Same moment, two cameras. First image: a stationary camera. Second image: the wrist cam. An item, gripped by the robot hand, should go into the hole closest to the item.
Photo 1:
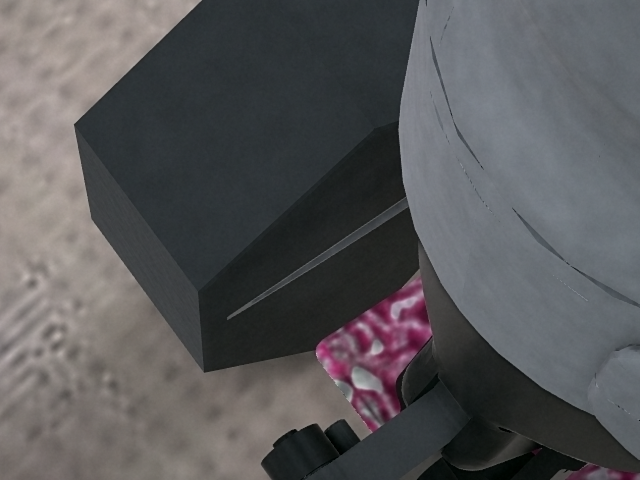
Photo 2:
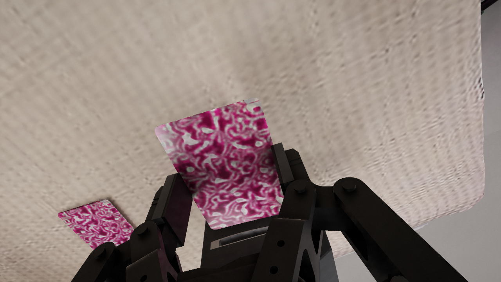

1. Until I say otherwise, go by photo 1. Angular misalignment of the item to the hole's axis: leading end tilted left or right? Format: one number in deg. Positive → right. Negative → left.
1
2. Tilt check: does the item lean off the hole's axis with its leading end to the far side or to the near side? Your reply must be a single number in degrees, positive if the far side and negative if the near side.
0
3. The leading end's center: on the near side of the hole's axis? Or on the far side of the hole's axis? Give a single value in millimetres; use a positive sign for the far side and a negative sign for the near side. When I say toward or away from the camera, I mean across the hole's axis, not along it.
-3.4
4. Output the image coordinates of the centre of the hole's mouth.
(364, 230)
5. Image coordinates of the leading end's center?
(414, 279)
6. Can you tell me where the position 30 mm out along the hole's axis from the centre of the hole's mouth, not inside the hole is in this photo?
(442, 329)
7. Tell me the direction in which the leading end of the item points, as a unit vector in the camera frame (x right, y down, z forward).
[-0.58, -0.76, 0.30]
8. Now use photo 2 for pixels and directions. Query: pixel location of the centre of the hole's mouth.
(259, 231)
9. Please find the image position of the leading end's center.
(252, 220)
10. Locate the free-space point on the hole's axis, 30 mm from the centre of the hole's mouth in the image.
(247, 204)
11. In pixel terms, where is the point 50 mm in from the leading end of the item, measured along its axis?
(228, 166)
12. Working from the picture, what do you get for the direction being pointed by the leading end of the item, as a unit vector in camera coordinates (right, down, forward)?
[0.29, 0.80, 0.53]
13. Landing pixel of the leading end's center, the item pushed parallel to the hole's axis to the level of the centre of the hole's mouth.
(259, 235)
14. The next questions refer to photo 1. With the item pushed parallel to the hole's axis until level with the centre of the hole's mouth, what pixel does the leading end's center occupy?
(368, 221)
